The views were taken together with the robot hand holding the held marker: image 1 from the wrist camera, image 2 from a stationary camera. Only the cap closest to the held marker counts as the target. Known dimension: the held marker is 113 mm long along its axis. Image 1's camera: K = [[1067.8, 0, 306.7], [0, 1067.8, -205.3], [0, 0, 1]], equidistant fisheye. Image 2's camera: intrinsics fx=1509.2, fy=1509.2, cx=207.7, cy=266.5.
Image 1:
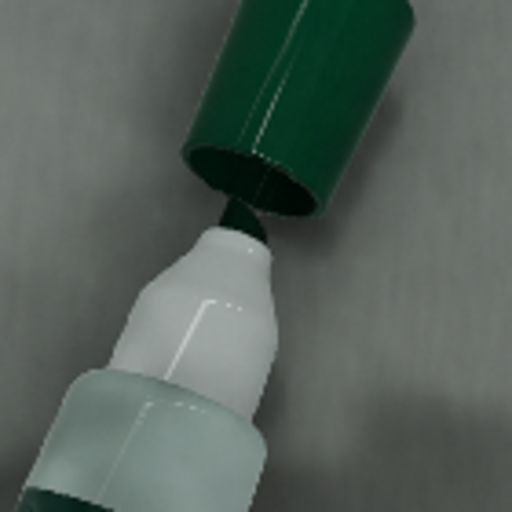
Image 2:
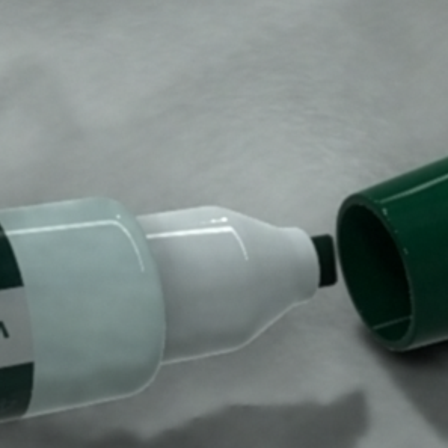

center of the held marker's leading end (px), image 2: [341, 256]
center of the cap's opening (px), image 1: [252, 183]
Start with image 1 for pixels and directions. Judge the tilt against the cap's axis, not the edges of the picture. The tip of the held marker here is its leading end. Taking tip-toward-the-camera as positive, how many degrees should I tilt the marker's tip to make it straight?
9.1 degrees
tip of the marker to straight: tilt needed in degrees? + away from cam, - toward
-9.1°
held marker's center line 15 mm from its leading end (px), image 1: [188, 340]
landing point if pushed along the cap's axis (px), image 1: [255, 175]
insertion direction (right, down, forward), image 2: [0.91, -0.28, 0.31]
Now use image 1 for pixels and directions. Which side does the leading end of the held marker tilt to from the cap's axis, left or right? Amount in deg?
2.6° left
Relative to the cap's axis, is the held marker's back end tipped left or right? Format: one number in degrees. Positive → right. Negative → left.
+2.6
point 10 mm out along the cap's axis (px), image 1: [211, 272]
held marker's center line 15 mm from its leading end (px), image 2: [194, 281]
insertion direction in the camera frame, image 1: [0.36, -0.69, 0.63]
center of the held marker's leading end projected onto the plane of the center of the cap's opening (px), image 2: [370, 247]
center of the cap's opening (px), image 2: [374, 273]
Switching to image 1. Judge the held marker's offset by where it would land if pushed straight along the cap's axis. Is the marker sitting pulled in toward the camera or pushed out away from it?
Pulled in toward the camera, 3 mm.
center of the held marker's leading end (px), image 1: [243, 202]
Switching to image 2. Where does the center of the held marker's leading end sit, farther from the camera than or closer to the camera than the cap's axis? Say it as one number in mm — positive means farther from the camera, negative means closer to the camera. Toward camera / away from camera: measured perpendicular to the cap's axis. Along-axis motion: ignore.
-1
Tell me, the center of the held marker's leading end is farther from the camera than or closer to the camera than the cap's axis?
closer
